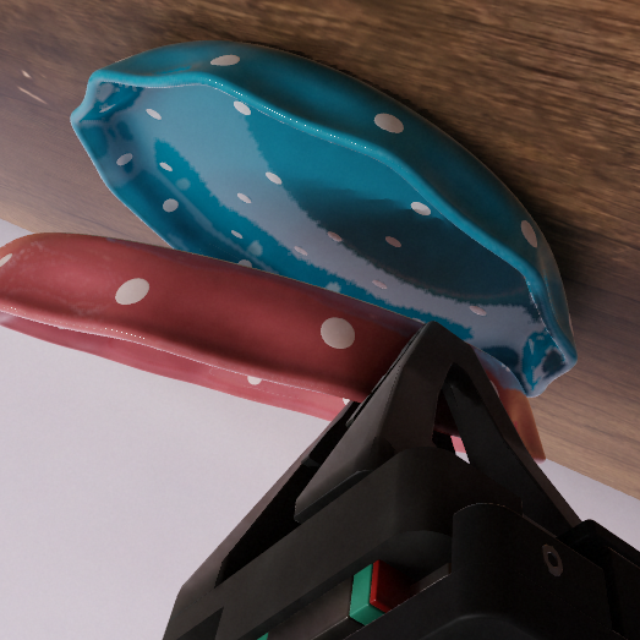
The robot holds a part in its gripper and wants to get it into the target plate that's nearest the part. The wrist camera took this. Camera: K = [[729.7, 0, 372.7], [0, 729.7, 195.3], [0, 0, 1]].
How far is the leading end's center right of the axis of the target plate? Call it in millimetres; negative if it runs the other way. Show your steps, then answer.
Leading end at (270, 321), target plate at (308, 262)
Gap along the axis ≈ 26.2 mm
Pushed straight in, it lands at (307, 260)
Its miss has a component of 2.4 px left
Scale that way ≈ 2.71 px/mm
Offset = 2.4 / 2.71 = 0.9 mm
Answer: -0.9
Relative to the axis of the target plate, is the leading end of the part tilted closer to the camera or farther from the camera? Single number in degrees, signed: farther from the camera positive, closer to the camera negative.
-5
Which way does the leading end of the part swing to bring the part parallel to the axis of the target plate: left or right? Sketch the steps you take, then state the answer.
Leading end at (270, 321)
20 mm back along its center line: (254, 377)
If it were straight, that would be at (241, 371)
The difference has a component of 14.5 px right
At about 2.92 px/mm, that's 14.5 / 2.92 = 5.0 mm
Its tail end leans asin(5.0 / 20) = 14° that way, so its leading end points left
Answer: Right
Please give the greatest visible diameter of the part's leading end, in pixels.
519
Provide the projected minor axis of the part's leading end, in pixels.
73
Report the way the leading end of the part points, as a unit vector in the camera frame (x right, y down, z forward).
[0.24, -0.91, 0.33]
